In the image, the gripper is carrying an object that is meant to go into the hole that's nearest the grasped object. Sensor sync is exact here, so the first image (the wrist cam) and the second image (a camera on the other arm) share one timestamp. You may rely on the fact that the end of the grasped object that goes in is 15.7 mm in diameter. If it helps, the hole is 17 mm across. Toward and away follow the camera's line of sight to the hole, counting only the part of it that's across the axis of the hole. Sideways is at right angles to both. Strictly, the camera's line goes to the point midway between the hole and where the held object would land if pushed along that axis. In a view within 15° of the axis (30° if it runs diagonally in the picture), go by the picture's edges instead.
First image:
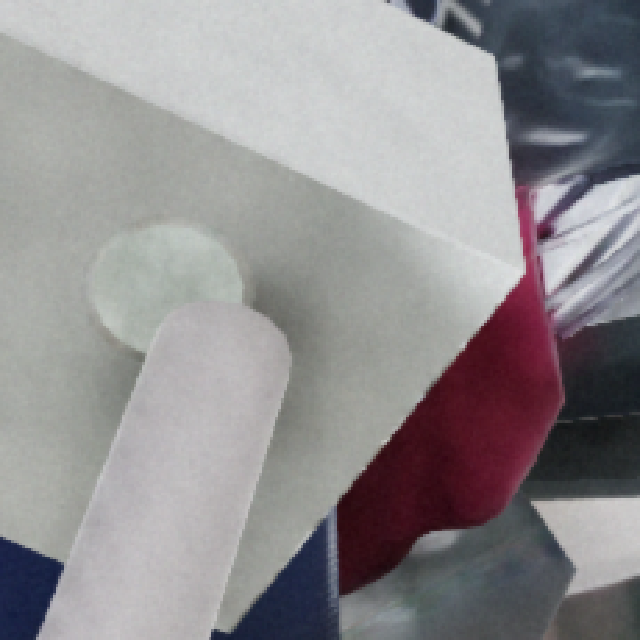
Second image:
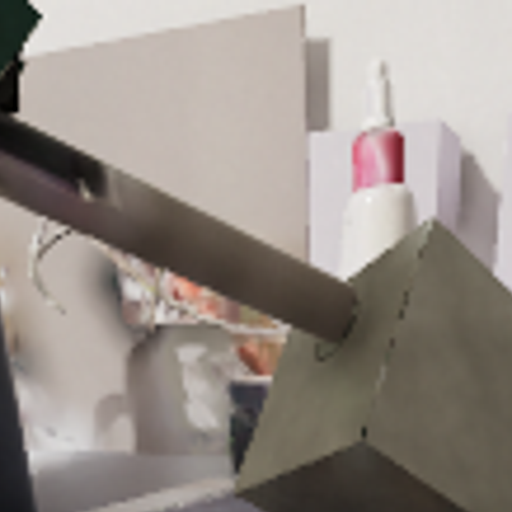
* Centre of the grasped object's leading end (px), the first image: [222, 354]
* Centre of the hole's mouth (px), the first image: [167, 293]
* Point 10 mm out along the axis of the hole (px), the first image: [158, 342]
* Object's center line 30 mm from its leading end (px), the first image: [155, 548]
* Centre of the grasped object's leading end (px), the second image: [339, 313]
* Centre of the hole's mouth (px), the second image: [336, 329]
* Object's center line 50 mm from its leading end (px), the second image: [166, 233]
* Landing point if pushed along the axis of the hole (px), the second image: [351, 323]
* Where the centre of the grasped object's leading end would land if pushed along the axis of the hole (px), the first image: [224, 333]
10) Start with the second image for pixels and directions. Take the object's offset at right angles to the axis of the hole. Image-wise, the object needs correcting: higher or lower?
Lower
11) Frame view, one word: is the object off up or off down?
up
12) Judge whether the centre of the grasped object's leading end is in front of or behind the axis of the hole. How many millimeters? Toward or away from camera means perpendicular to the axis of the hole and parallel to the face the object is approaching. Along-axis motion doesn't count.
In front, 7.6 mm
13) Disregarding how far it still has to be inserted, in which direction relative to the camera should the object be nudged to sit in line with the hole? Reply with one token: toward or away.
away
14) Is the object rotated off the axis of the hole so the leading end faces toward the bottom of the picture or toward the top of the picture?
Up
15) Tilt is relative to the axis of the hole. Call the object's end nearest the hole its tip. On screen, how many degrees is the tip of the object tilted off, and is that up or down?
11°, up
